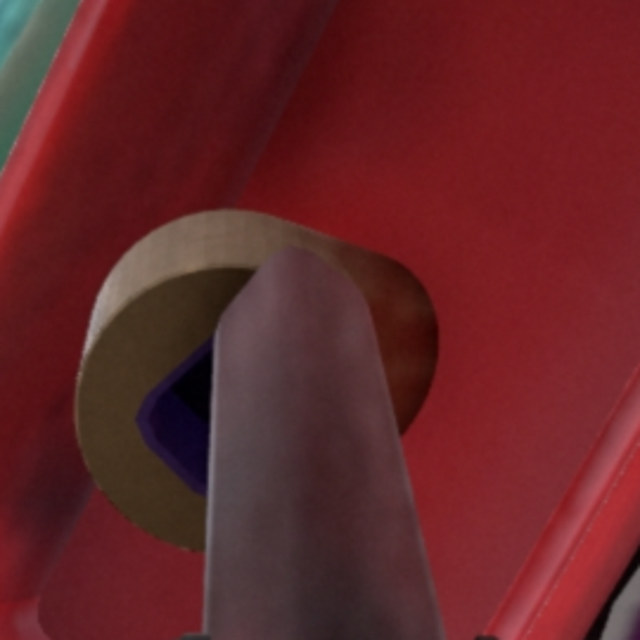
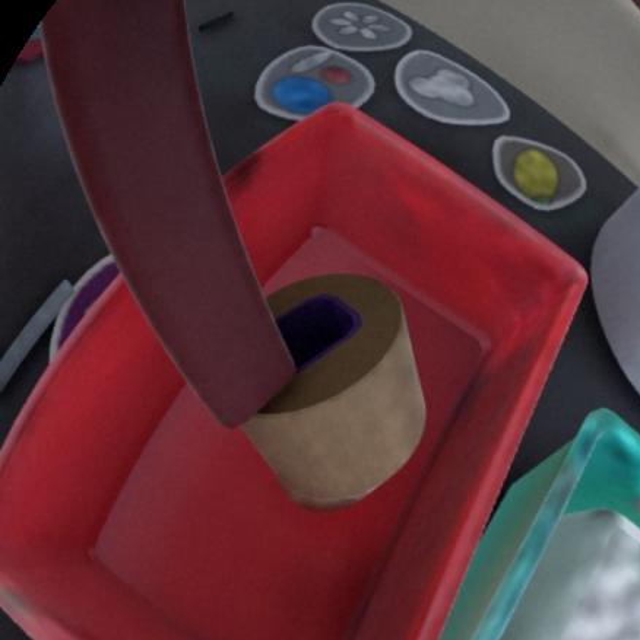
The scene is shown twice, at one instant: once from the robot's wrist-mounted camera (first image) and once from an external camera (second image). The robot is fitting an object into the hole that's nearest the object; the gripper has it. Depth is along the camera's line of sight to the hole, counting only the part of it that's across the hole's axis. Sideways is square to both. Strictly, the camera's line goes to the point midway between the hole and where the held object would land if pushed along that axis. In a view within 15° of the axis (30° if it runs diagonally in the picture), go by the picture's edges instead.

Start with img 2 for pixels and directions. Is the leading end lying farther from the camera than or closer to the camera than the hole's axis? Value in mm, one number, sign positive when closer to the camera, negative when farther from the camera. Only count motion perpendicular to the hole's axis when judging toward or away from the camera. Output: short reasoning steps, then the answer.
Img 2: leading end at (246, 382), hole at (303, 332)
Img 1: leading end at (291, 323), hole at (228, 416)
Let g be the gap along the axis, d the offset away from img 2's camera, and s the offset to the right in img 2
s ≈ -13.0 mm
In img 2 it looks -3.4 mm out along the axis: 0.82 g + 0.57 d + 0.05 s = -3.4
In img 1 it looks 7.4 mm across the axis (right is positive): 0.58 d - 0.82 s = 7.4
Solving: g = 0.6 mm, d = -5.6 mm
=> 5.6
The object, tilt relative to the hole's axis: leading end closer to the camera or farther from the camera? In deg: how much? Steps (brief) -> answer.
Leading end at (246, 382)
30 mm back along its center line: (166, 224)
If it were straight, that would be at (169, 221)
The difference has a component of 1.5 px closer to the camera
At about 2.19 px/mm, that's 1.5 / 2.19 = 0.7 mm
Its rear end leans asin(0.7 / 30) = 1° that way, so its leading end points farther from the camera
=> Farther, 1°
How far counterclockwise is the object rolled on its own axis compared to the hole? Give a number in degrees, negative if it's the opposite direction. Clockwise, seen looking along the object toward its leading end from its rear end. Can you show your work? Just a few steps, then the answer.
Across its leading end, its midline runs from (211, 415) to (281, 351)
Matched to the hole, that would run from (209, 411) to (284, 354)
So it's rolled about 8° counterclockwise
=> 8
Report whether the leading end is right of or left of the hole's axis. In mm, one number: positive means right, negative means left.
-13.0
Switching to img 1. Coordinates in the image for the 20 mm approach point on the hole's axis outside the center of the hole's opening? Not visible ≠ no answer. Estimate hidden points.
(228, 477)
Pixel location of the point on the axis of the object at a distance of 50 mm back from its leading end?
(305, 467)
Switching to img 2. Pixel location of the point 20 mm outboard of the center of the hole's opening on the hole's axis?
(268, 235)
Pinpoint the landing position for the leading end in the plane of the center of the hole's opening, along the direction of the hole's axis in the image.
(248, 385)
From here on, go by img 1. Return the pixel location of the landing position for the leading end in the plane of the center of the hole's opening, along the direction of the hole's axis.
(291, 321)
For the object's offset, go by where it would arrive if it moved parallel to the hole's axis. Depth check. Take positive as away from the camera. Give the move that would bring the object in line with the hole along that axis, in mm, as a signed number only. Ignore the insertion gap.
+11.7
